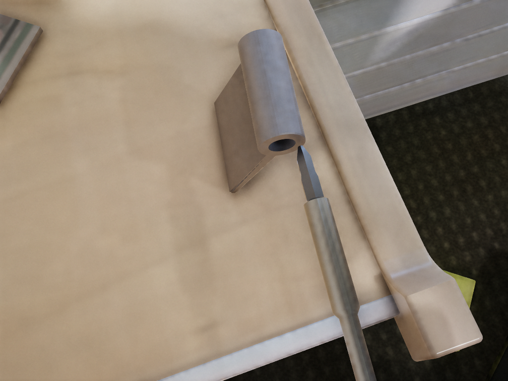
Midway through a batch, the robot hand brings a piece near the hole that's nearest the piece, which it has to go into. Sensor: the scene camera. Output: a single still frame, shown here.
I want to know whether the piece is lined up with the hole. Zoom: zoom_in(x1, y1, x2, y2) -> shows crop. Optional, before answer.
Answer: zoom_in(250, 90, 380, 220)
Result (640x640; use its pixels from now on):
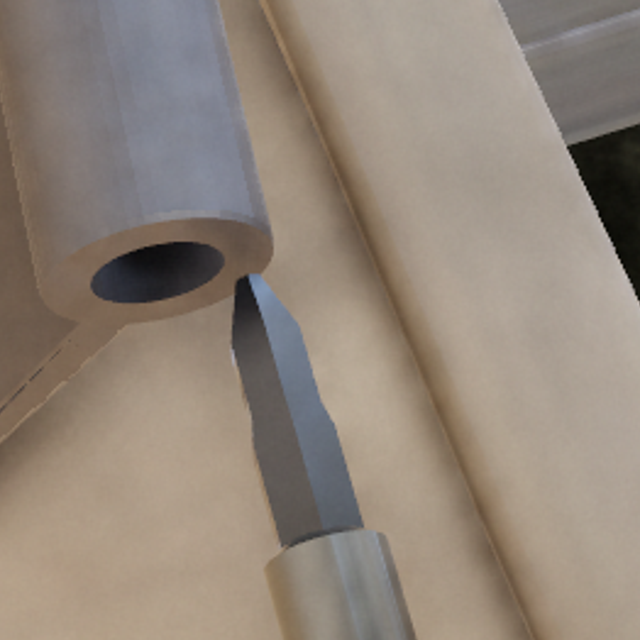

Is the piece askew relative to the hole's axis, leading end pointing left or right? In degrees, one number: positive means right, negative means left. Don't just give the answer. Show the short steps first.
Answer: Leading end at (247, 280)
20 mm back along its center line: (319, 534)
If it were straight, that would be at (306, 537)
The difference has a component of 13.1 px right
At about 14.43 px/mm, that's 13.1 / 14.43 = 0.9 mm
Its tail end leans asin(0.9 / 20) = 3° that way, so its leading end points left
Answer: -3

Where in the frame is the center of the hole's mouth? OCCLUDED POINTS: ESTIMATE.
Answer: (157, 273)

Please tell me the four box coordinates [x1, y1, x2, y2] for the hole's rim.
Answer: [90, 241, 224, 303]

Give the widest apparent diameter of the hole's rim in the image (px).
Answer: 136

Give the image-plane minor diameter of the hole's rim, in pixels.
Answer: 55

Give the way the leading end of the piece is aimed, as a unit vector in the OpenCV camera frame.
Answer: [-0.22, -0.91, 0.35]

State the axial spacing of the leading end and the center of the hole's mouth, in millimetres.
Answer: 1.8

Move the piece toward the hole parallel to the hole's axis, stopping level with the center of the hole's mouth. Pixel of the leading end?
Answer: (242, 257)
